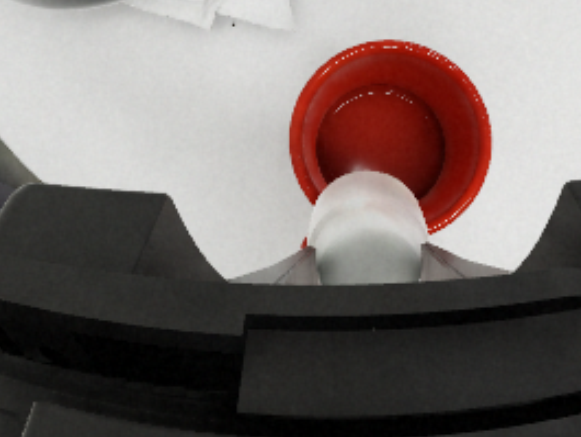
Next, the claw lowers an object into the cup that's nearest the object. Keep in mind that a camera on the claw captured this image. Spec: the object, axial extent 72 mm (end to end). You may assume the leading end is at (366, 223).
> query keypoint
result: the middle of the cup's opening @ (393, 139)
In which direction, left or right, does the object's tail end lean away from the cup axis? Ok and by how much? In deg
1° left
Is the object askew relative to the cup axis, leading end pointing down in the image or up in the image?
up
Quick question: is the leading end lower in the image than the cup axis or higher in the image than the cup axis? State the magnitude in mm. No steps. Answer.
35.9 mm lower
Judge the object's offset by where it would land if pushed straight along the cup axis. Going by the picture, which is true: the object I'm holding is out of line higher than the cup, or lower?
lower
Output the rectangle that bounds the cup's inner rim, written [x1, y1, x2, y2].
[300, 49, 484, 232]
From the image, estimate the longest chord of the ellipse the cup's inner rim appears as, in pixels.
186
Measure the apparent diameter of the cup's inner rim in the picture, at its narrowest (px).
181
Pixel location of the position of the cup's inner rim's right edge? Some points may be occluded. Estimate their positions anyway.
(484, 138)
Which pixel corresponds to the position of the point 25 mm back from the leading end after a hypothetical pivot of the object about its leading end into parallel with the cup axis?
(369, 229)
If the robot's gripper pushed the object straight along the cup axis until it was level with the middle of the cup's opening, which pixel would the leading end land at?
(365, 220)
